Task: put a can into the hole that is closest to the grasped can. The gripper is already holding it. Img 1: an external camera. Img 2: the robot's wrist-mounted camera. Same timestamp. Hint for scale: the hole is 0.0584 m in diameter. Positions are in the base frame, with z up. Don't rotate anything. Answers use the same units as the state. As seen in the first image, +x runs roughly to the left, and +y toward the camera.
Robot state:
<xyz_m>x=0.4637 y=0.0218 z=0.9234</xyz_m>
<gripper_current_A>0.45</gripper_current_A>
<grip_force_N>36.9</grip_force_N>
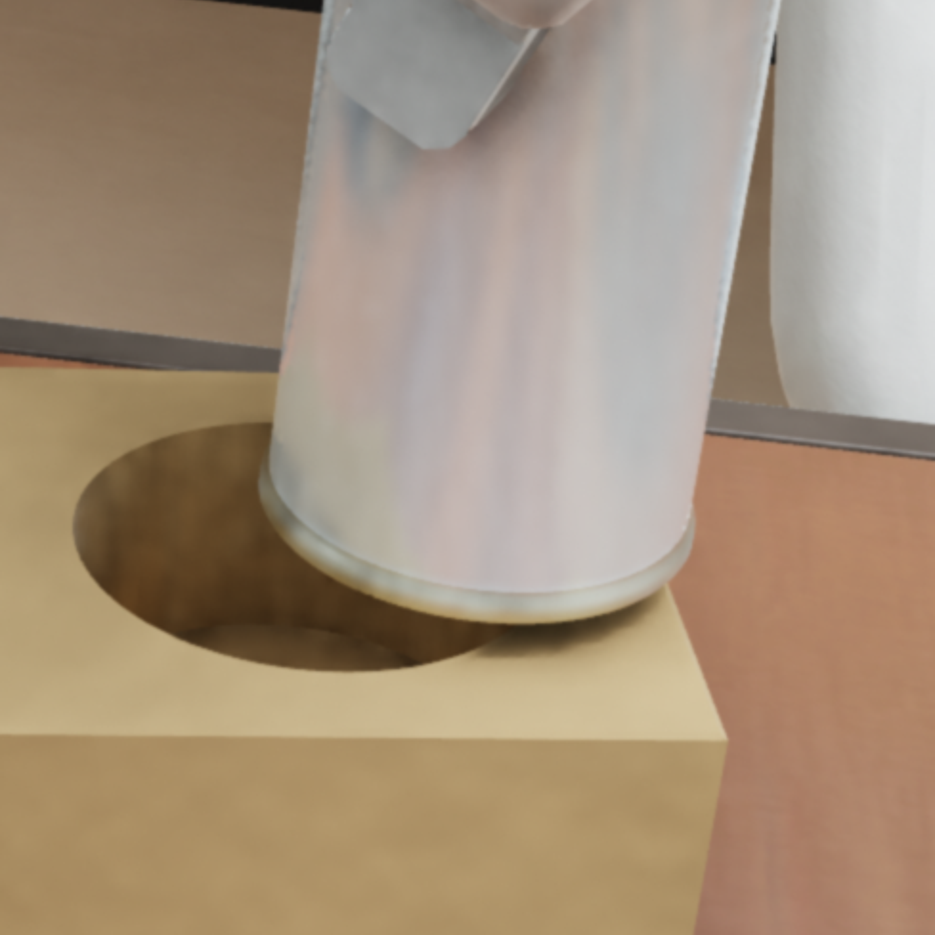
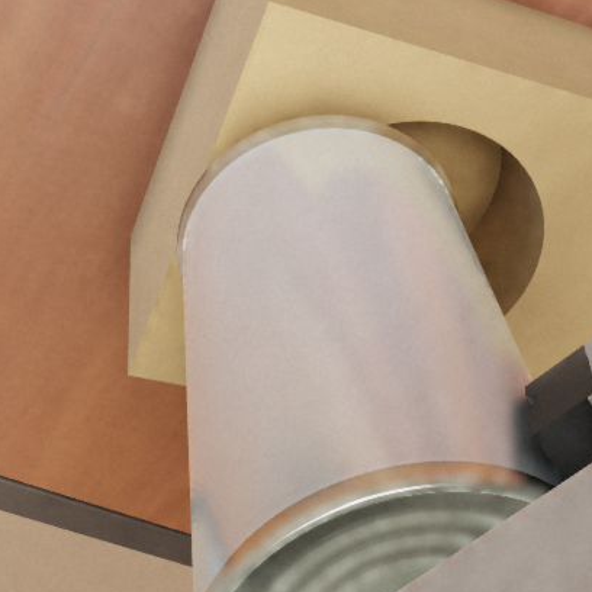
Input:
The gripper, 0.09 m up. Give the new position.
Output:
x=0.4637 y=0.0218 z=1.0134

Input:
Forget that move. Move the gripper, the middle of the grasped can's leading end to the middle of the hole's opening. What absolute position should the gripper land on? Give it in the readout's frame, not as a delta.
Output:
x=0.4834 y=0.0242 z=0.9175
